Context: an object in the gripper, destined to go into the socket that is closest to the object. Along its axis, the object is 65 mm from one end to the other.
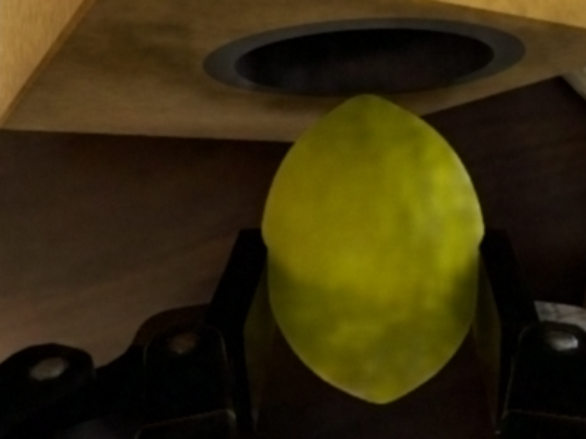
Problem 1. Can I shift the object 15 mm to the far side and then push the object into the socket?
Not yet. That move goes the wrong way. Swing the object's rear end 8° to the near side, pivoting on its leading end. Shift the object 15 mm to the near side. Then slide it straight in.
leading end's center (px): [365, 94]
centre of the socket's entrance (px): [364, 65]
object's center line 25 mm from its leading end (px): [370, 212]
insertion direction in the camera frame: [-0.05, -0.99, 0.14]
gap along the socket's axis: 2 mm
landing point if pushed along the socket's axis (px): [364, 83]
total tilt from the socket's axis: 8°
